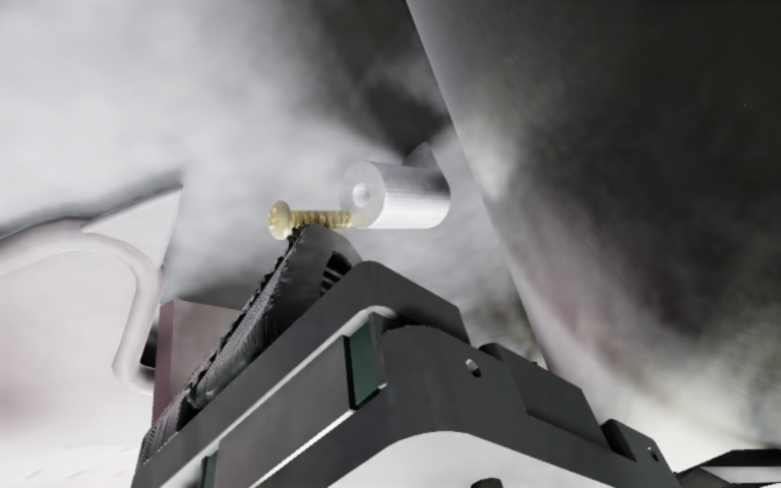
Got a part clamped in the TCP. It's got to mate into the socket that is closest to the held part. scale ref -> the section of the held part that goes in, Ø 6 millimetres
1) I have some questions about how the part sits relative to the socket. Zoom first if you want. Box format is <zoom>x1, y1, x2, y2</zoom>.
<zoom>230, 140, 370, 280</zoom>
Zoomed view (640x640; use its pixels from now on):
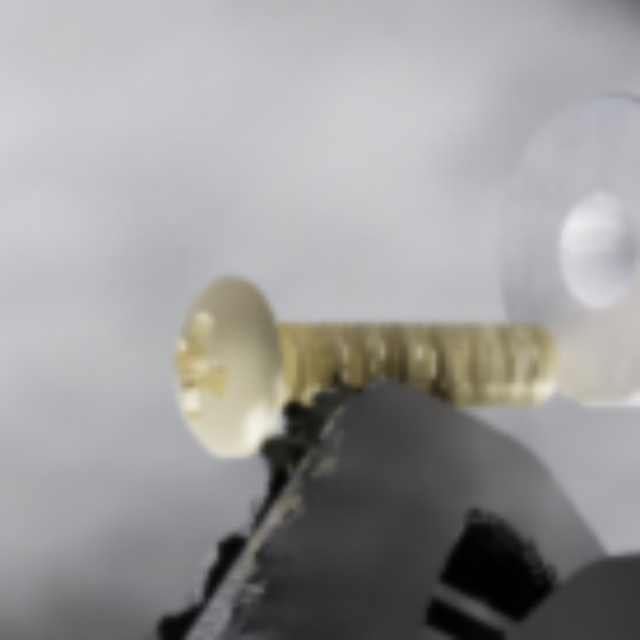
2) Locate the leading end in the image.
(534, 364)
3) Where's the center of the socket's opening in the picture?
(598, 250)
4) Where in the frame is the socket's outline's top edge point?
(600, 193)
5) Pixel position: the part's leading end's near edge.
(558, 365)
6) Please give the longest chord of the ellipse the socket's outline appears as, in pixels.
114
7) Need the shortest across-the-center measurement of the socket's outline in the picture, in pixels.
78
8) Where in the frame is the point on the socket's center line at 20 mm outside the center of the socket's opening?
(378, 237)
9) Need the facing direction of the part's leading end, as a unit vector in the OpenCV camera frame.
[0.75, -0.04, 0.66]
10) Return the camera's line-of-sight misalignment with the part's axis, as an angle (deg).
54
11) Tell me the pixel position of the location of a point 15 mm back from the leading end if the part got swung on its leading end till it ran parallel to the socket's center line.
(372, 363)
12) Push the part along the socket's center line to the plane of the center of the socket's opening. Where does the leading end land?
(538, 364)
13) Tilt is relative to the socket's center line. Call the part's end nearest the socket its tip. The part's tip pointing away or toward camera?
toward
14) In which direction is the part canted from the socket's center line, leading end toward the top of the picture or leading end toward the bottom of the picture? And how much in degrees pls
1° up
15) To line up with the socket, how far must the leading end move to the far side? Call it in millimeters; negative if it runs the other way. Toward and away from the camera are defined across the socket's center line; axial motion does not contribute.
-6.1
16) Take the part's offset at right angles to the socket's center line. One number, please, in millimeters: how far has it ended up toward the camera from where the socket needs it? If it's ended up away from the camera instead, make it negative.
-6.1 mm
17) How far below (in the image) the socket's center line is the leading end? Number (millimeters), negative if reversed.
8.4
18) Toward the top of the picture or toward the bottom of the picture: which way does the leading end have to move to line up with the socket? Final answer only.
Up
